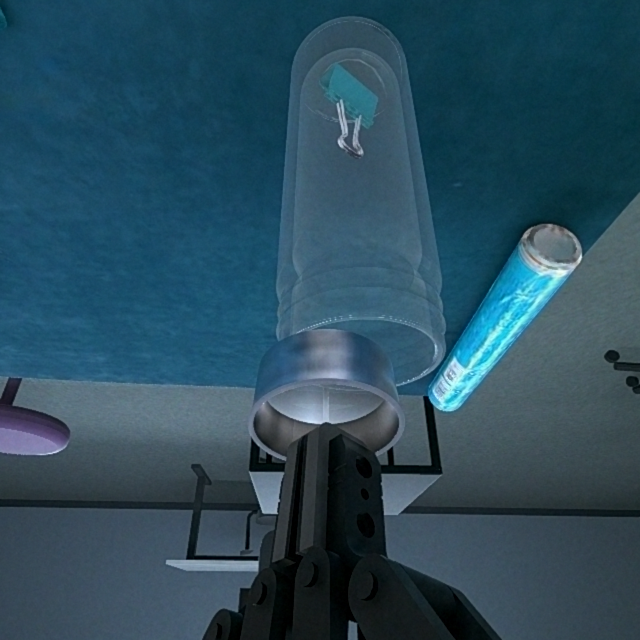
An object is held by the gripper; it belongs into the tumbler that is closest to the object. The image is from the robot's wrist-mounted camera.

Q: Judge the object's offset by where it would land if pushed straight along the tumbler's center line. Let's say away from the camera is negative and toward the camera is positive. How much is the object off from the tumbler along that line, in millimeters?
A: +4 mm
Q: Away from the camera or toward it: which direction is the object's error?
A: Toward the camera.
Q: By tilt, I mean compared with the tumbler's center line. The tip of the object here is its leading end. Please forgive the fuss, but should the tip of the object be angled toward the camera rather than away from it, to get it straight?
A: Yes
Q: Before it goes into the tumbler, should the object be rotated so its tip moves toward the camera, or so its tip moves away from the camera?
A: It should be rotated so its tip moves toward the camera.
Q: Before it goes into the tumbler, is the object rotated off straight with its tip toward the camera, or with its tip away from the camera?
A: It's rotated with its tip away from the camera.
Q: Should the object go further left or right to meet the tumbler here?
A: right
